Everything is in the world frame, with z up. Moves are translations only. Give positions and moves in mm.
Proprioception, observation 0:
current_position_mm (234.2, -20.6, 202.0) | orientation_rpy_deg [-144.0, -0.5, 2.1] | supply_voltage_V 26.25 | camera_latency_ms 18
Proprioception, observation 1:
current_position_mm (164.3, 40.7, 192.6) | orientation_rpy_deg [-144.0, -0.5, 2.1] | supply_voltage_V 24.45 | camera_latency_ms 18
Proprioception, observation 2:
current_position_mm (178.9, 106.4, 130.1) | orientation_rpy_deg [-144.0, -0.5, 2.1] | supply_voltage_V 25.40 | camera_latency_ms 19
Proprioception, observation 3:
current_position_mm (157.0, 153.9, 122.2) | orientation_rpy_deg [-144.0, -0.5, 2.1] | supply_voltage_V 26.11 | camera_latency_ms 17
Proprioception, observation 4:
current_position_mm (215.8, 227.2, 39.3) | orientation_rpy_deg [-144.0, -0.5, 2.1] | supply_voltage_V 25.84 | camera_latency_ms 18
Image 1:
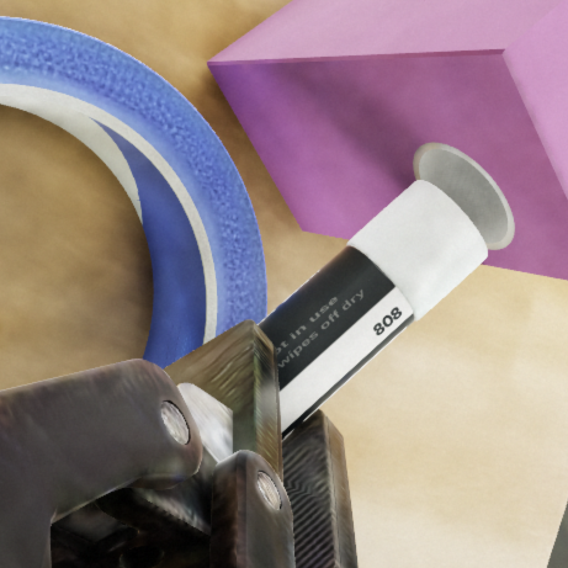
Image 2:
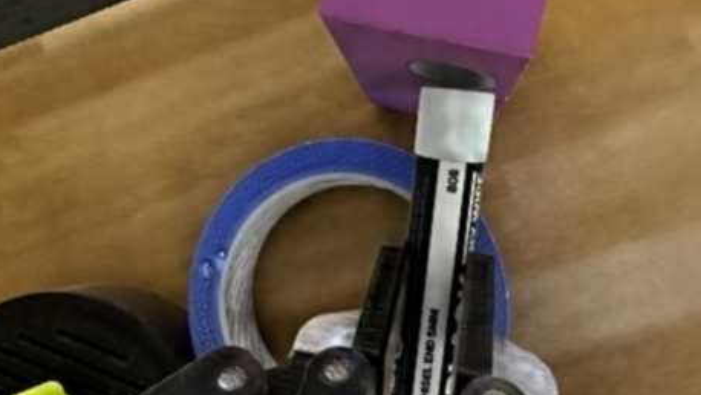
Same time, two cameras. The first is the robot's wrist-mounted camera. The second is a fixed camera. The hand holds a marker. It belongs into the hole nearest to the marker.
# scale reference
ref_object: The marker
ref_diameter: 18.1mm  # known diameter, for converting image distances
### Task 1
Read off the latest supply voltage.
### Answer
25.84 V
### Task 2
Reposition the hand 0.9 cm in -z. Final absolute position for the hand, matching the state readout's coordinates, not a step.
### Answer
(215.8, 227.2, 30.3)
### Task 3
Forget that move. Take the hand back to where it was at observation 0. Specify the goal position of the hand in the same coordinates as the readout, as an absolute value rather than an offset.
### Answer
(234.2, -20.6, 202.0)
